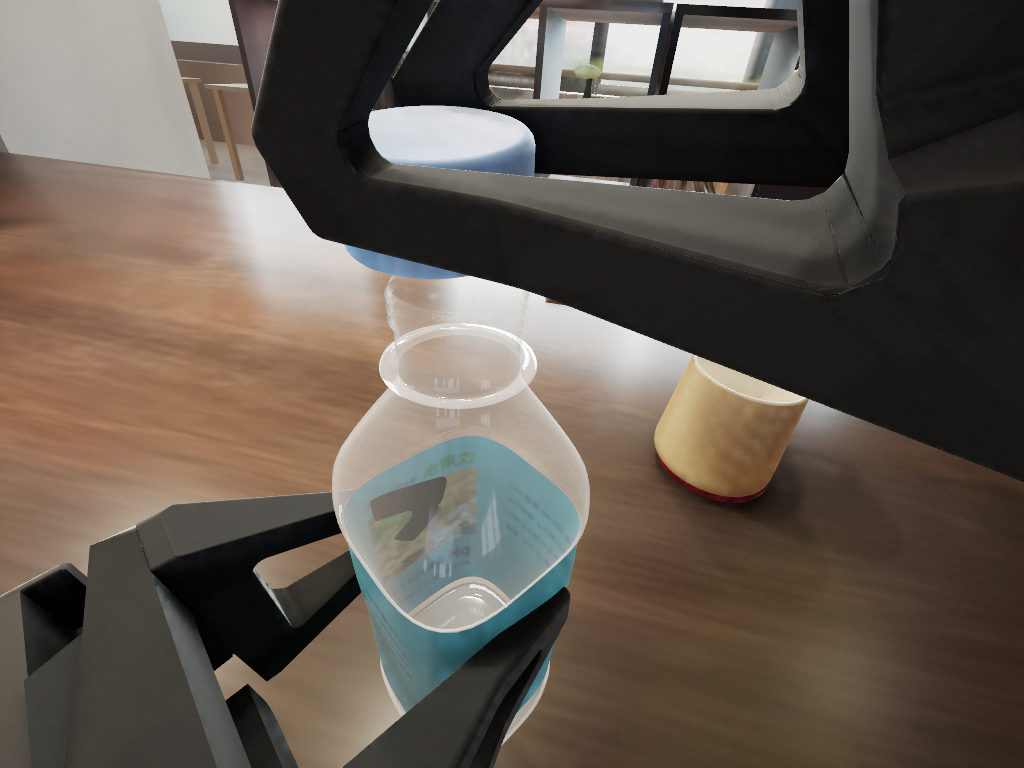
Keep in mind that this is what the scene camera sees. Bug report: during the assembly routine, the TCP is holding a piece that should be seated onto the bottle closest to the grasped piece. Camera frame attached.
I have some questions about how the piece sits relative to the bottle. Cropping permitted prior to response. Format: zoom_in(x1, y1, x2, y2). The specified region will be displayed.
zoom_in(250, 60, 620, 430)
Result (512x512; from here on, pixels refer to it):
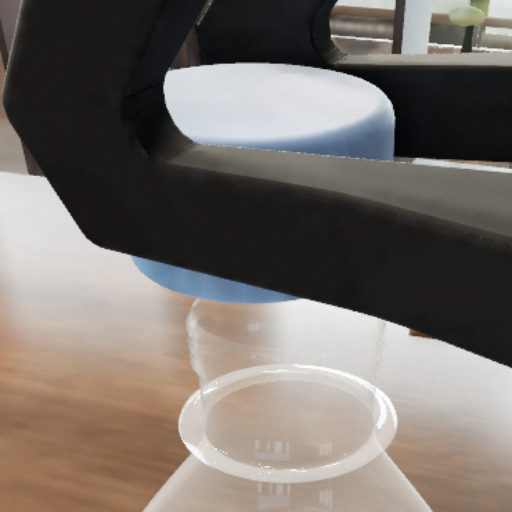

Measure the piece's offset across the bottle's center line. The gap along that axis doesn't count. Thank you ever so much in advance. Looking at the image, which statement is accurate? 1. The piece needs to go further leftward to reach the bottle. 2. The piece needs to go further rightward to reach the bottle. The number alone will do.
2

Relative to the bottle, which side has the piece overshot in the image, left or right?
Left

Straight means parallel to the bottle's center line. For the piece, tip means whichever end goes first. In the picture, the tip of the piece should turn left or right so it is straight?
left

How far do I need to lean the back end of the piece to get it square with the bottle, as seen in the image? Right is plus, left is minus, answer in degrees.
3°

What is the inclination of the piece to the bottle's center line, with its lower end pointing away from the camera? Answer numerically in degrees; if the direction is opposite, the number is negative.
9

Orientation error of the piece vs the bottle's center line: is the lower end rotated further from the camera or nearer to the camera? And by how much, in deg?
9° further

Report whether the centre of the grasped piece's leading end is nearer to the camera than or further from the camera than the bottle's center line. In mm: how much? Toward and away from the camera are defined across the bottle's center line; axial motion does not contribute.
3.0 mm nearer

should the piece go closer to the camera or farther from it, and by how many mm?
farther from the camera, 3.0 mm

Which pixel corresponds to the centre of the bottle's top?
(289, 311)

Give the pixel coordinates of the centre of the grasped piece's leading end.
(262, 239)

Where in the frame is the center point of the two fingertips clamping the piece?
(152, 126)

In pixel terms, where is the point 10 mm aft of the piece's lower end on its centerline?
(254, 152)

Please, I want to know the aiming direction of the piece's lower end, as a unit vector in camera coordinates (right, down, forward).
[-0.02, 0.72, 0.69]

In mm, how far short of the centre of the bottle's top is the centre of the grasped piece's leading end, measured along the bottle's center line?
10.4 mm

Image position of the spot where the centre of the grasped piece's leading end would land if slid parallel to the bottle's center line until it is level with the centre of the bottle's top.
(264, 320)

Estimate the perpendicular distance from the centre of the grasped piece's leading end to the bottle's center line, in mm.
4.4
